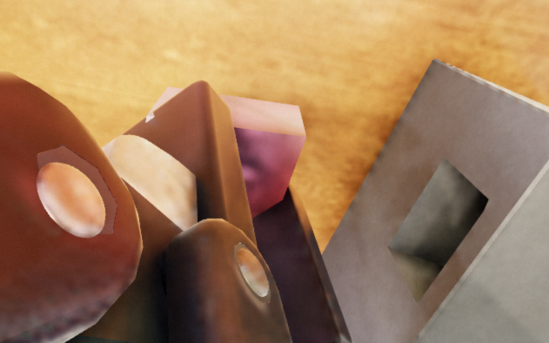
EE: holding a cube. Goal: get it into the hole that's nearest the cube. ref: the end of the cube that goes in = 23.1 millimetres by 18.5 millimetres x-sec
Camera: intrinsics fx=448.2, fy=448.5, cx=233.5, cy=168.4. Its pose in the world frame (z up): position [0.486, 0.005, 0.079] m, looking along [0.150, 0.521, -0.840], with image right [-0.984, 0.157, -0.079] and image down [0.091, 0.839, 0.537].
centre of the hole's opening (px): (431, 227)
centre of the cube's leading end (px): (282, 173)
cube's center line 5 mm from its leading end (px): (258, 166)
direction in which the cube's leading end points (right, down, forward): [0.96, 0.27, 0.07]
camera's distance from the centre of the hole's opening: 10.0 cm
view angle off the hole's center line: 58°
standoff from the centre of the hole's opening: 3.21 cm
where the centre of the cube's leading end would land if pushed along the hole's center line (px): (424, 225)
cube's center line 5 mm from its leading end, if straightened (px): (259, 164)
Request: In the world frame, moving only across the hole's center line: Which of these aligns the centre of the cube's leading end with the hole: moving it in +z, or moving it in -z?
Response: +z
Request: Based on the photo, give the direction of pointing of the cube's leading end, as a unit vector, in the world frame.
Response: [-0.91, 0.41, 0.01]
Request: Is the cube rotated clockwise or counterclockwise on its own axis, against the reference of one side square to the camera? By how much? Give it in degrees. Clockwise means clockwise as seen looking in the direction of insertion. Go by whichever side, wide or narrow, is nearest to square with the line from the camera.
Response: clockwise, 24°
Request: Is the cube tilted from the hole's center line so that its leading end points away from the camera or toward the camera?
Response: toward
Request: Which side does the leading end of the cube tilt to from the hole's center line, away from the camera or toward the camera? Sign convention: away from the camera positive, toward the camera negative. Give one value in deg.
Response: -4
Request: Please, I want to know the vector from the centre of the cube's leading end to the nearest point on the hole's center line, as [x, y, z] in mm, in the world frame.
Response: [-0.7, -1.2, 2.0]
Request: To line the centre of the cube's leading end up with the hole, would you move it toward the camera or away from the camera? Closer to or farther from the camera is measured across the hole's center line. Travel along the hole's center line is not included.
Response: toward
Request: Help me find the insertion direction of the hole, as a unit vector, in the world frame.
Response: [-0.87, 0.50, 0.00]
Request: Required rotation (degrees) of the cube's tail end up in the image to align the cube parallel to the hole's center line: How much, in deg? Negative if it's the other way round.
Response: 4
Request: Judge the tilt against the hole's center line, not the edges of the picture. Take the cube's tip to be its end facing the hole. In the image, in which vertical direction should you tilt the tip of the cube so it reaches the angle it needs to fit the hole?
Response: Down
